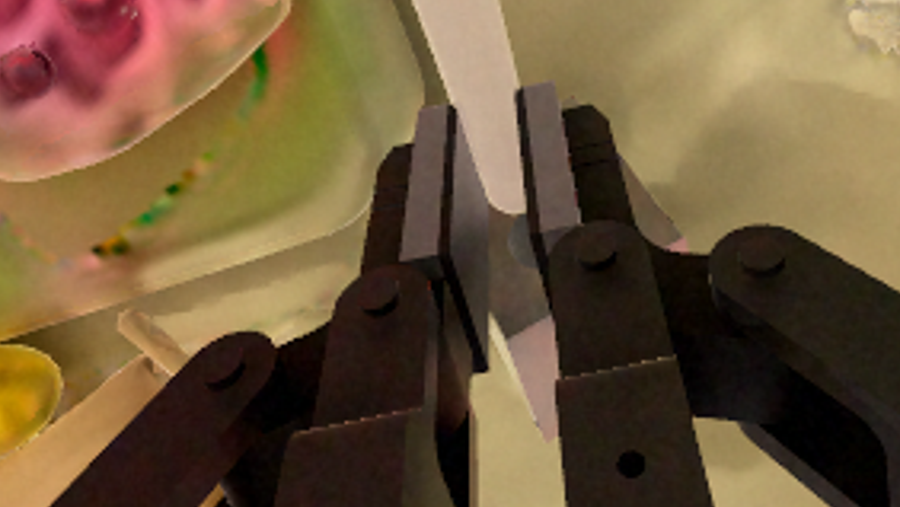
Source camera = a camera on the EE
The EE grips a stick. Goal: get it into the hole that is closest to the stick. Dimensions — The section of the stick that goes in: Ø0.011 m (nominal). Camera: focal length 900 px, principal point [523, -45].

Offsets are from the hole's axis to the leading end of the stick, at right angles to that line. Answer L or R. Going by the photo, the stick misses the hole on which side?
L

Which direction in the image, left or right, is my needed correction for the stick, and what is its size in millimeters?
Right, 2.4 mm

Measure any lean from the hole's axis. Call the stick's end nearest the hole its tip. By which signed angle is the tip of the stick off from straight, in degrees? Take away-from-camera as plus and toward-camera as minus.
-12°

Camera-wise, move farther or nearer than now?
Farther

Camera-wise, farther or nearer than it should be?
Nearer
